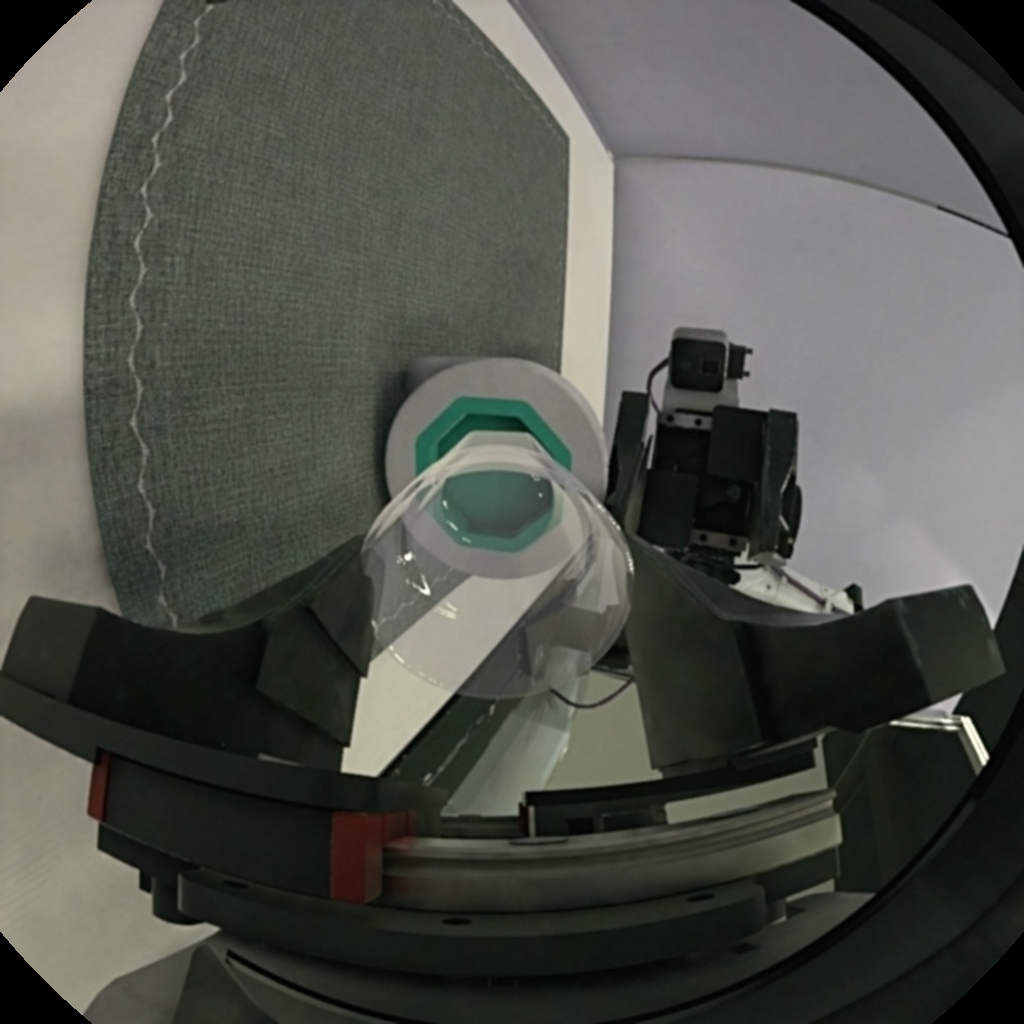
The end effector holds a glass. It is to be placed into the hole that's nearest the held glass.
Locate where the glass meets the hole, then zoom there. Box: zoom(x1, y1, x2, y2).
zoom(250, 380, 590, 720)
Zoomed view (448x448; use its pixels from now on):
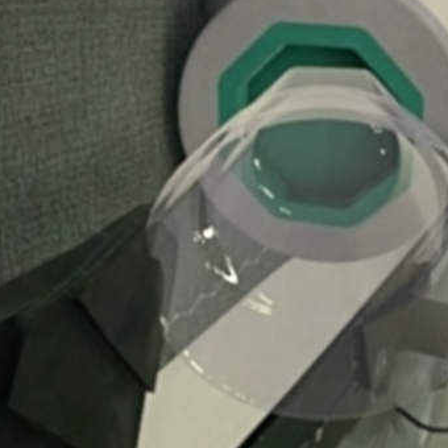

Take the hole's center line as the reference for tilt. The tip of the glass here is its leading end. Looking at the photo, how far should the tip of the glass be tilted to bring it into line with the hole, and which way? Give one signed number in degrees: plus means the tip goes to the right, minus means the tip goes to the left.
13°

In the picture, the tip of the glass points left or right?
left

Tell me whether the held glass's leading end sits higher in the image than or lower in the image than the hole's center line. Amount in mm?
Lower, 0.1 mm

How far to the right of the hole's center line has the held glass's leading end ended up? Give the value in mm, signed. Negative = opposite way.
11.2

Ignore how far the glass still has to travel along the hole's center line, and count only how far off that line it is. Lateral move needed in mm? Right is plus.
-11.2 mm
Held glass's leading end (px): (326, 152)
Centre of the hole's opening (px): (315, 129)
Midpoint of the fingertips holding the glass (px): (321, 204)
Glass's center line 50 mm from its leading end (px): (325, 213)
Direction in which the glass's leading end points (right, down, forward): [-0.02, -0.37, 0.93]
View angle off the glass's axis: 20°
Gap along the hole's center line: 27.0 mm
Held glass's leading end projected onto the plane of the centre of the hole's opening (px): (342, 130)
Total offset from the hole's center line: 11.2 mm
